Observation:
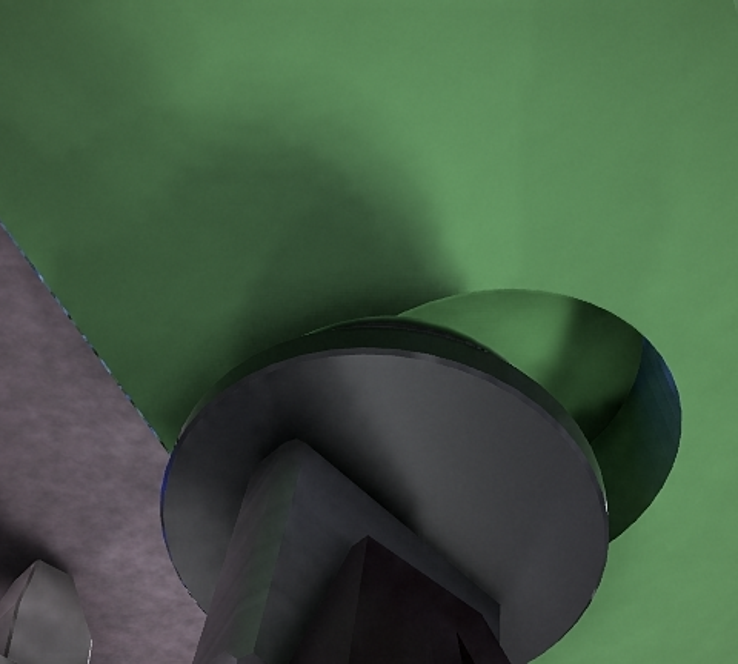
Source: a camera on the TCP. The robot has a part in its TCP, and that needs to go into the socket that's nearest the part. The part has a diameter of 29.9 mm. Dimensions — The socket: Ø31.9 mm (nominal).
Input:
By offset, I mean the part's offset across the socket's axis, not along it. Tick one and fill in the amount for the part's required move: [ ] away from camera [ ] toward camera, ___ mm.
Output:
Away from camera, 7.3 mm
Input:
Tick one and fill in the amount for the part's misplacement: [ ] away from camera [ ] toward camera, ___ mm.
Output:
Toward camera, 7.3 mm
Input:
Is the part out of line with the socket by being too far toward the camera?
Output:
Yes
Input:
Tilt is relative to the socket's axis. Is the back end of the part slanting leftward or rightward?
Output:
It slants leftward.
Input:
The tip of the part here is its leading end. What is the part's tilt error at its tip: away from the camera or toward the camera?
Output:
The tip is off by 6° away from the camera.
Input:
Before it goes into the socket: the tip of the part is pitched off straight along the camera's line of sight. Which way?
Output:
Away from the lens
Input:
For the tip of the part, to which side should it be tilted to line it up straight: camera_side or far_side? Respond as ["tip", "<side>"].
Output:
["tip", "camera_side"]
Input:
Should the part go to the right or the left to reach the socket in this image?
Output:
The right
